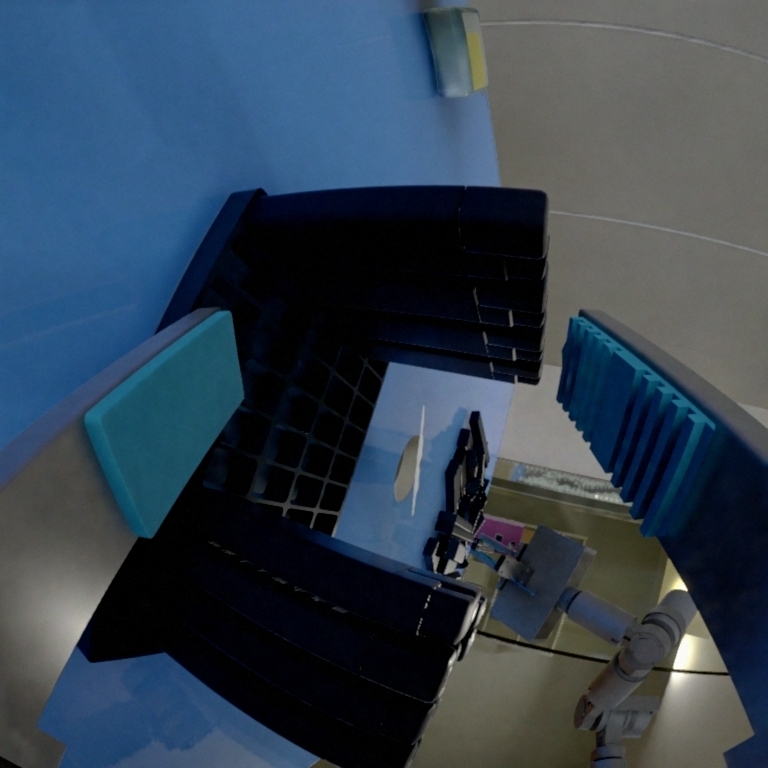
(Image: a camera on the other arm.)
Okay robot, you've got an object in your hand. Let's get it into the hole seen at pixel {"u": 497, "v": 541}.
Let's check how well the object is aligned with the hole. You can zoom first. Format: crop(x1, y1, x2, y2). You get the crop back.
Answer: crop(430, 500, 530, 600)
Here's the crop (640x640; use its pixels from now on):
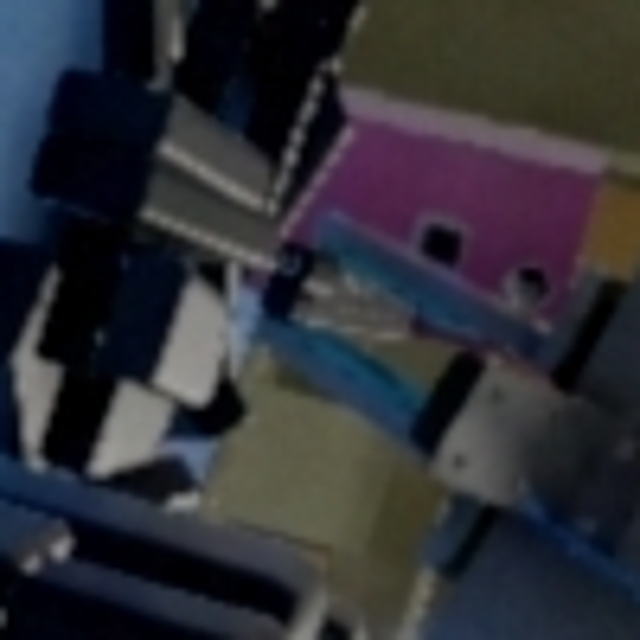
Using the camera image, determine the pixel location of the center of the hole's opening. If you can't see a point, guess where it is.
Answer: (434, 263)
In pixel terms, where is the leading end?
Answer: (397, 303)
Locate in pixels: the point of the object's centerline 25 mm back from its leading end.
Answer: (363, 297)
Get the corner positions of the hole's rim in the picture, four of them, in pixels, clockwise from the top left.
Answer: (422, 220), (466, 231), (445, 306), (401, 295)
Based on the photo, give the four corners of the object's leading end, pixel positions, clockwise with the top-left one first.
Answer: (392, 262), (428, 273), (403, 345), (367, 333)
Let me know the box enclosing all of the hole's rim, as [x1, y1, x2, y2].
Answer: [401, 220, 466, 306]
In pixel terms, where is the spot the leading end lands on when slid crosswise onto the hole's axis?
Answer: (432, 267)
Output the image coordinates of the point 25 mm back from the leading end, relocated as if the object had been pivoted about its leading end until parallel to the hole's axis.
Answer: (386, 324)
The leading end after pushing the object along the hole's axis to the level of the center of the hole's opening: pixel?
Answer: (399, 299)
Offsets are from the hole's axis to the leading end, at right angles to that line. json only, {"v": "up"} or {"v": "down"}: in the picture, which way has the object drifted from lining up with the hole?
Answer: {"v": "down"}
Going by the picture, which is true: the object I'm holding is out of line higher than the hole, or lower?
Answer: lower
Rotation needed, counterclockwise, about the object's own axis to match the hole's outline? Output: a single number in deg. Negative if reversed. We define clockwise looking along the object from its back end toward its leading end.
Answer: 1
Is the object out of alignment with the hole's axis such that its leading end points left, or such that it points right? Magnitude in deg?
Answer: 14° right
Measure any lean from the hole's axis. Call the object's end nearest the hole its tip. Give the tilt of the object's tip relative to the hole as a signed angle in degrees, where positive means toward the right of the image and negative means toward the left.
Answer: +14°
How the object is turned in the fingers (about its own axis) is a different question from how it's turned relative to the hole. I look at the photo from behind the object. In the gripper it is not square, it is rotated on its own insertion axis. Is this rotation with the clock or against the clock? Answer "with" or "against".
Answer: against
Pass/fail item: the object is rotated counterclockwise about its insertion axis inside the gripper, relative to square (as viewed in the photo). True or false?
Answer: True
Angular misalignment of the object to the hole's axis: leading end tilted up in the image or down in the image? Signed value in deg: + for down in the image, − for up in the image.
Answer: 16
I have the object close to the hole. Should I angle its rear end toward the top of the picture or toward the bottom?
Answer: Bottom
